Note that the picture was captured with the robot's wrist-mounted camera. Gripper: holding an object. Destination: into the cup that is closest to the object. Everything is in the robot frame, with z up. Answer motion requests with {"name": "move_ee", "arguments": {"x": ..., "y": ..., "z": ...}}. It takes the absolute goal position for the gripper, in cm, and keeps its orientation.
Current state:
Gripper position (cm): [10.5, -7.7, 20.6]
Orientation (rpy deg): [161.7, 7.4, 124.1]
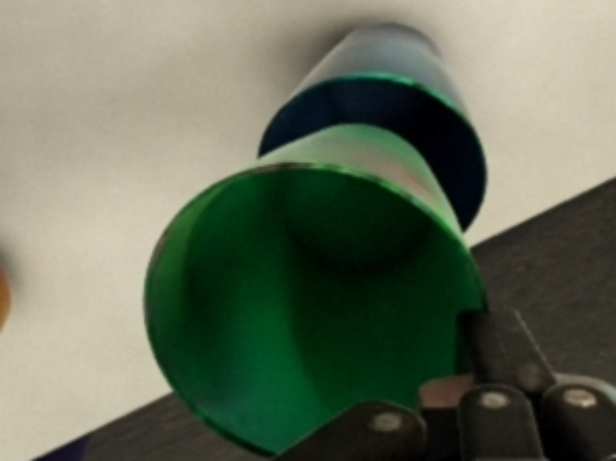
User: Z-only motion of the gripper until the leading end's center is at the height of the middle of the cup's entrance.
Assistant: {"name": "move_ee", "arguments": {"x": 10.5, "y": -7.7, "z": 18.5}}
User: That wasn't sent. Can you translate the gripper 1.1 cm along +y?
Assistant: {"name": "move_ee", "arguments": {"x": 10.5, "y": -6.6, "z": 20.6}}
